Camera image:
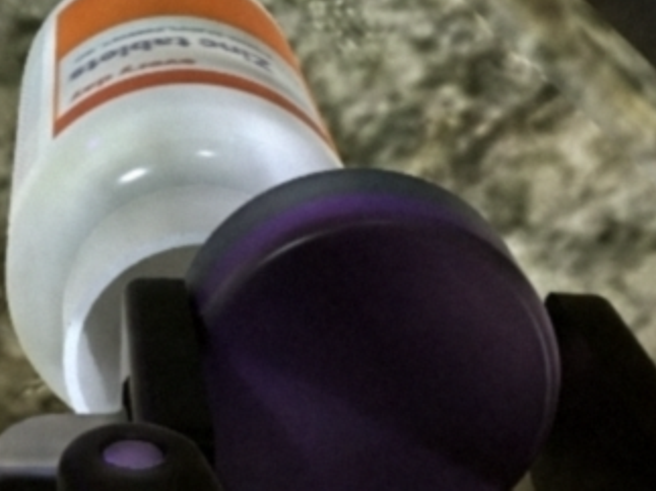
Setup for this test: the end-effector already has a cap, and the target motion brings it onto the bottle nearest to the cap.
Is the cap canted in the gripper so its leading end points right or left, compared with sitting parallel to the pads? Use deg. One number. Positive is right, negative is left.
-1

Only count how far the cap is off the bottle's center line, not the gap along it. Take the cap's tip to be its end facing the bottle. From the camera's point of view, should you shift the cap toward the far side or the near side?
The far side

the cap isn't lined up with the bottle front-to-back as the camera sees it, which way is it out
forward, toward the camera
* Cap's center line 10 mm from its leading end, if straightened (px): (365, 378)
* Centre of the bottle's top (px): (203, 360)

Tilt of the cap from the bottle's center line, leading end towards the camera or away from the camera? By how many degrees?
1 degree away
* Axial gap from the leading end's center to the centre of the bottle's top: 13.7 mm
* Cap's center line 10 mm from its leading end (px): (365, 377)
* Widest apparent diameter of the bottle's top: 281 px
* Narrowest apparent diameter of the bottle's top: 250 px
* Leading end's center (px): (348, 332)
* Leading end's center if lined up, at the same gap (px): (213, 420)
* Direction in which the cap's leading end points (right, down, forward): [0.00, -0.26, 0.97]
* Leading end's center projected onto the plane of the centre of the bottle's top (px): (328, 277)
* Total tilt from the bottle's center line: 1 degree
